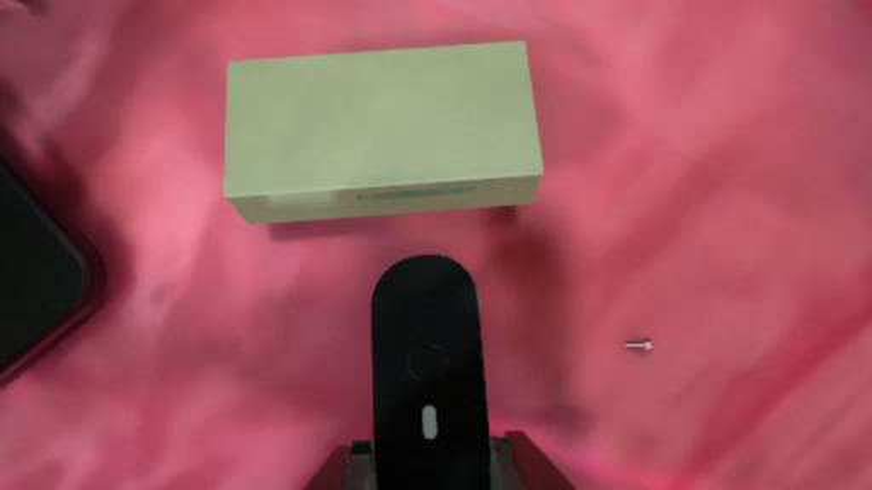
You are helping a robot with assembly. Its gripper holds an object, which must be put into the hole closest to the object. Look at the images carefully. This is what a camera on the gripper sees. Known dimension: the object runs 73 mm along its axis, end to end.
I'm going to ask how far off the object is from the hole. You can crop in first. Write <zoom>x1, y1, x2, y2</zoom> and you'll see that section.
<zoom>220, 0, 710, 490</zoom>
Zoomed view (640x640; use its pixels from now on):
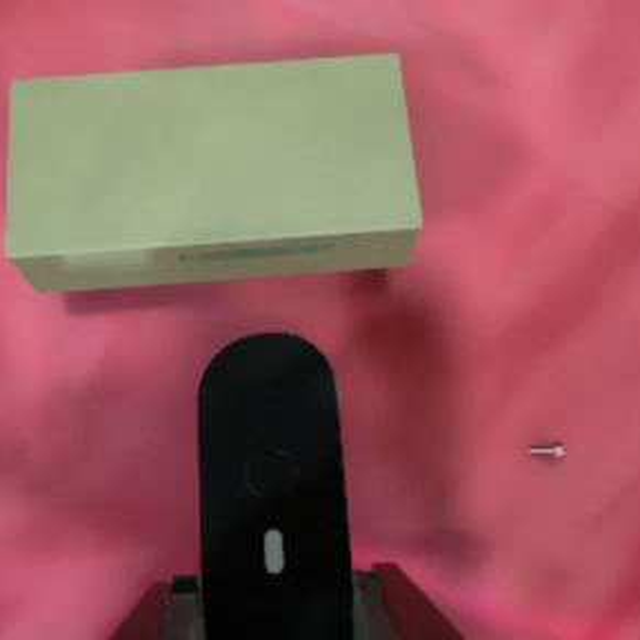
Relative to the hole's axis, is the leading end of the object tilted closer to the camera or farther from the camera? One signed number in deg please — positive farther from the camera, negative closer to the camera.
2
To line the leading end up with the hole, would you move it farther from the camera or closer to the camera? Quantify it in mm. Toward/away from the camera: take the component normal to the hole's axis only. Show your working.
Leading end at [263, 334], hole at [256, 253]
Gap along the axis ≈ 9.1 mm
Pushed straight in, it lands at [258, 268]
Its miss has a component of 15.2 px farther from the camera
Scale that way ≈ 3.07 px/mm
Offset = 15.2 / 3.07 = 5.0 mm
So: 5.0 mm closer
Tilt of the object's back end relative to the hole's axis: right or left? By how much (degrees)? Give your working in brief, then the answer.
Leading end at [263, 334]
30 mm back along its center line: [276, 581]
If it were straight, that would be at [281, 581]
The difference has a component of 5.0 px left
At about 8.74 px/mm, that's 5.0 / 8.74 = 0.6 mm
Its back end leans asin(0.6 / 30) = 1° that way, so its leading end points right
So: 1 degree left
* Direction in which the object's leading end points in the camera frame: [-0.06, -0.93, 0.35]
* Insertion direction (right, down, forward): [-0.08, -0.94, 0.32]
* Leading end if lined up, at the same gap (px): [261, 321]
